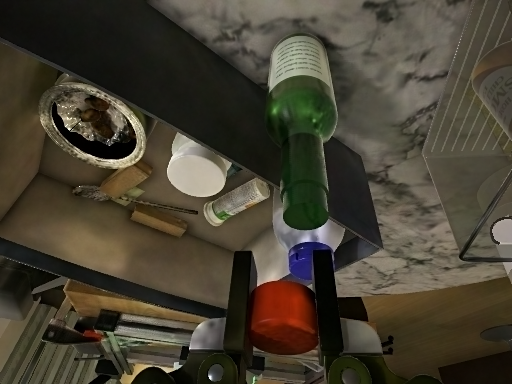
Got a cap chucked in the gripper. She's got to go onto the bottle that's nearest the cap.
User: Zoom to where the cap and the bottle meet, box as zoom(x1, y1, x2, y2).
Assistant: zoom(190, 144, 430, 384)
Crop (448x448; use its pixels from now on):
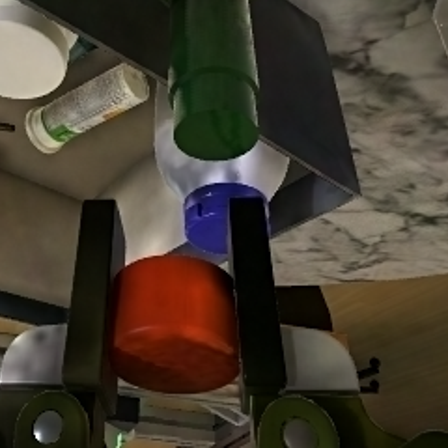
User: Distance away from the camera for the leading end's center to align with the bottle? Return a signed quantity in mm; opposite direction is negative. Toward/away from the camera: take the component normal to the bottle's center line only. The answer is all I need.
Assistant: 9.3
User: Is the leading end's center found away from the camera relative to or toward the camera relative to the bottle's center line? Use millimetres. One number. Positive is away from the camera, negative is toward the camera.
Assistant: -9.3
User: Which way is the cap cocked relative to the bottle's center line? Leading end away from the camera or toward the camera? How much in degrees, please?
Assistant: Away, 8°
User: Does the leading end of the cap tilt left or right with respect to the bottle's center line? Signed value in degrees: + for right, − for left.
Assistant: 0
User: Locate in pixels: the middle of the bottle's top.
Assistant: (215, 136)
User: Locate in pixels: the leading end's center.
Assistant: (174, 291)
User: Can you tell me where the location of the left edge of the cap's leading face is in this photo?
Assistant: (111, 290)
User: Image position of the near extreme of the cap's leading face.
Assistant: (171, 253)
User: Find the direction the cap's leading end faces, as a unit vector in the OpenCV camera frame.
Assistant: [0.08, -0.64, 0.77]
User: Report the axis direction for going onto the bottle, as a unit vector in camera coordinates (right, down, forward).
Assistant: [0.07, -0.74, 0.67]
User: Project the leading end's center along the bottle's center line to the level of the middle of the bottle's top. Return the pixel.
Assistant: (176, 115)
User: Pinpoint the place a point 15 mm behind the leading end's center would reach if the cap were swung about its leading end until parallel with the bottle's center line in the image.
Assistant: (173, 369)
